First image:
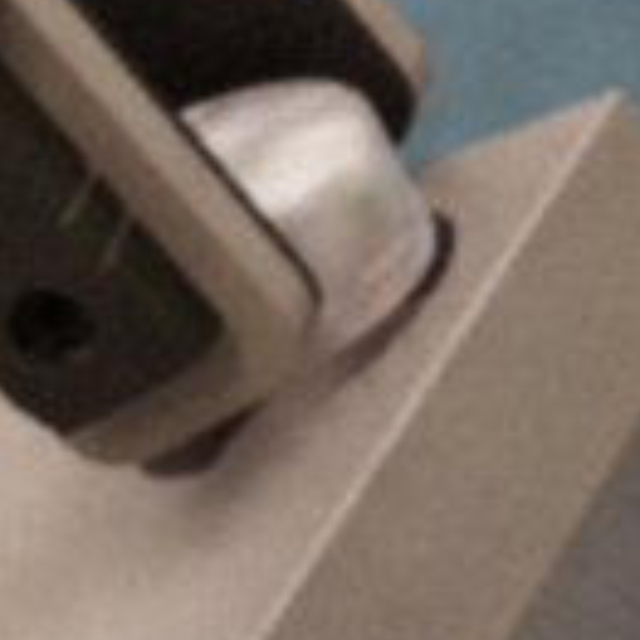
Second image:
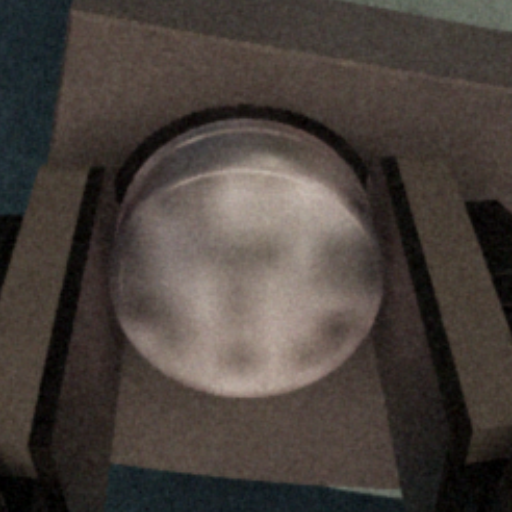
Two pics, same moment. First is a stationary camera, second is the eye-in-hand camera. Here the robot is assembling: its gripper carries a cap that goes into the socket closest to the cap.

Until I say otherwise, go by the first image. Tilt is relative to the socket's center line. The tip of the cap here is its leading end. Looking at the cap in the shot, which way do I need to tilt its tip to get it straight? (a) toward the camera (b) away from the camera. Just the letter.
a
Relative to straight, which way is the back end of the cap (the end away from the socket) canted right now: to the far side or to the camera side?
Camera side
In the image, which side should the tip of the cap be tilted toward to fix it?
Right
